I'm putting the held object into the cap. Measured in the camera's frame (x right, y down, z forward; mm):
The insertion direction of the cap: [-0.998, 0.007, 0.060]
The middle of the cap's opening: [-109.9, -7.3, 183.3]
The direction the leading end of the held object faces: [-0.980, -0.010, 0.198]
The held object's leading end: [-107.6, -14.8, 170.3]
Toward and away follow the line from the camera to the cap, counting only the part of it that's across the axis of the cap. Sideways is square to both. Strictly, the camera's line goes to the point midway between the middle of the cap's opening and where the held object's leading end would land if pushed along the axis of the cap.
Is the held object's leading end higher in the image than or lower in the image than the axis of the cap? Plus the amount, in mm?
higher, 8 mm

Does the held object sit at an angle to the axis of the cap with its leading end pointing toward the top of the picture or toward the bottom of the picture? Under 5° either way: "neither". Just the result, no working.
neither

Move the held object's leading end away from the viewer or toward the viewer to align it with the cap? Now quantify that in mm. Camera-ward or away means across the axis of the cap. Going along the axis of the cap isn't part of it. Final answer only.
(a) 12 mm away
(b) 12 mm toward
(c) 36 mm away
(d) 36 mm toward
a

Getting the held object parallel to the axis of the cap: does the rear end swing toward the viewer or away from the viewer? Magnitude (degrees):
away, 8.0°
